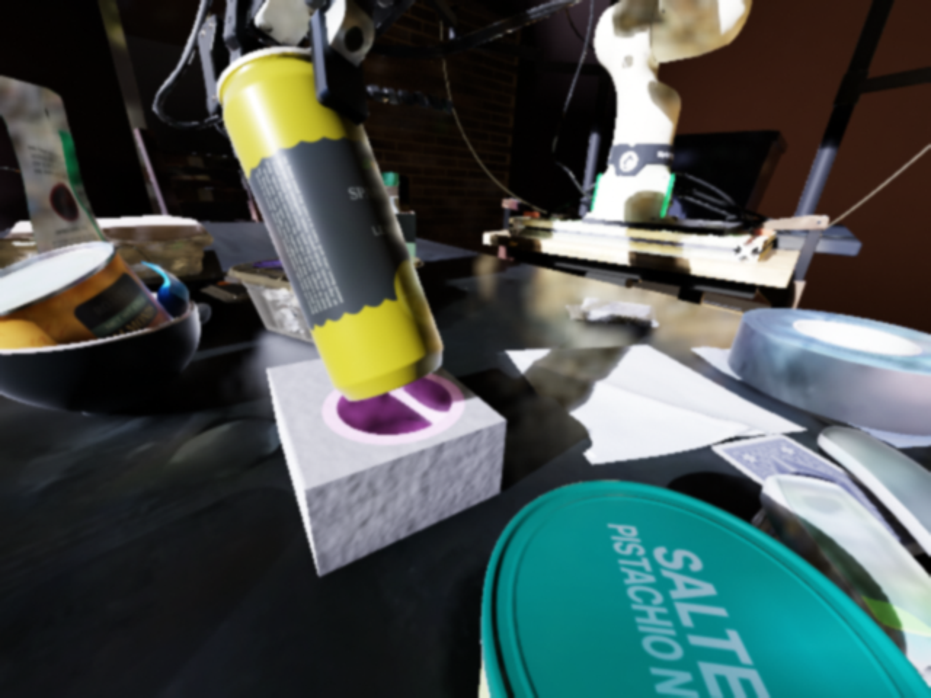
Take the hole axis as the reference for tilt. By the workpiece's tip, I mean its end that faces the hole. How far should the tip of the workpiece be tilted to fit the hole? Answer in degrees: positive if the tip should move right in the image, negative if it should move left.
-18°

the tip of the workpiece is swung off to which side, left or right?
right

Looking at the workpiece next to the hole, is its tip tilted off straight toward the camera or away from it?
Its tip is tilted off toward the camera.
